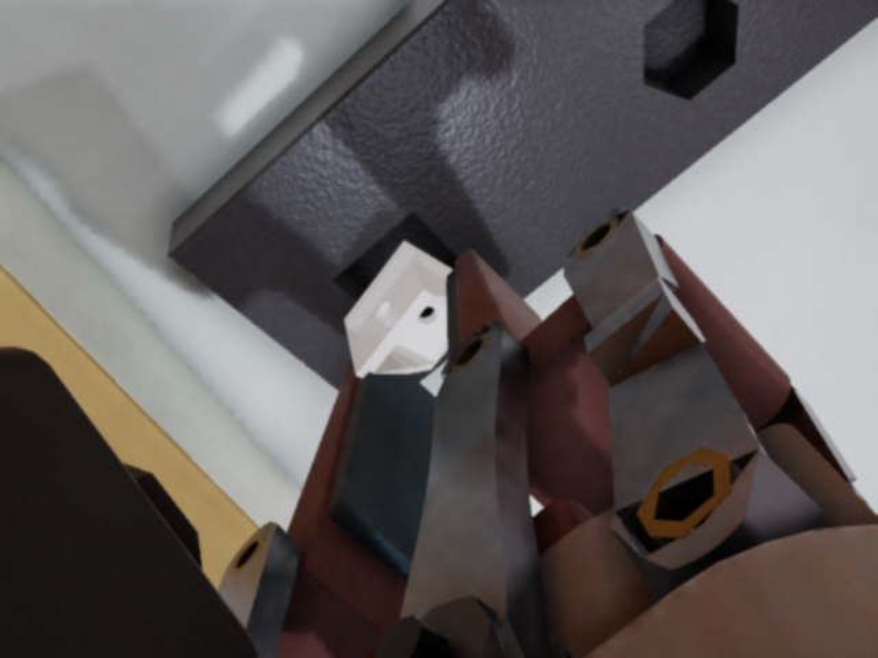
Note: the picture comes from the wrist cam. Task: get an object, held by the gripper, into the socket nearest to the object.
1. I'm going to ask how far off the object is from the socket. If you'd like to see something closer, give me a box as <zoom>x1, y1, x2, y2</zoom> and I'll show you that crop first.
<zoom>220, 160, 490, 430</zoom>
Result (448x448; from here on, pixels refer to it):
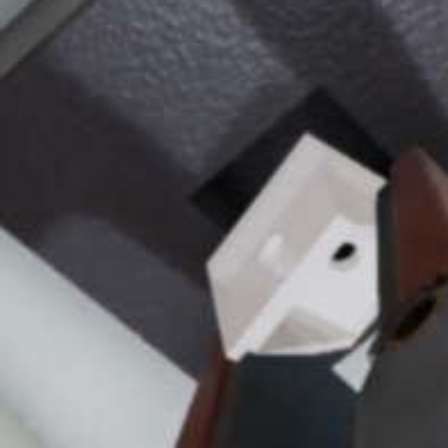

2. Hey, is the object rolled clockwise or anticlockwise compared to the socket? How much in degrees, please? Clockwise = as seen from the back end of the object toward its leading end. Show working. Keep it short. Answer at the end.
Across its leading end, its midline runs from (278, 301) to (378, 175)
Matched to the socket, that would run from (264, 291) to (392, 186)
So it's rolled about 13° anticlockwise
Answer: Anticlockwise, 13°

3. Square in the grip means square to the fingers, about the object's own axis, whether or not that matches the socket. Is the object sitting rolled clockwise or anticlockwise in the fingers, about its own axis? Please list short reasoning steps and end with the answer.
Across its leading end, its midline runs from (278, 301) to (378, 175)
Square in the fingers, that would run from (268, 295) to (388, 182)
So it's rolled about 9° anticlockwise
Answer: Anticlockwise

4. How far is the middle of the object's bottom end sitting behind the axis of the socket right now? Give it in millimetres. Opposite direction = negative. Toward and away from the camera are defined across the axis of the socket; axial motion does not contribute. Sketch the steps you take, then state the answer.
Leading end at (327, 239), socket at (312, 199)
Gap along the axis ≈ 4.5 mm
Pushed straight in, it lands at (320, 221)
Its miss has a component of 23.5 px away from the viewer
Scale that way ≈ 6.8 px/mm
Offset = 23.5 / 6.8 = 3.5 mm
Answer: +3.5
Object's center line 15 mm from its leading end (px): (351, 306)
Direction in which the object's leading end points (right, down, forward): [-0.21, -0.53, 0.82]
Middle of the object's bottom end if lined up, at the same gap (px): (319, 217)
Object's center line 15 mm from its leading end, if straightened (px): (351, 305)
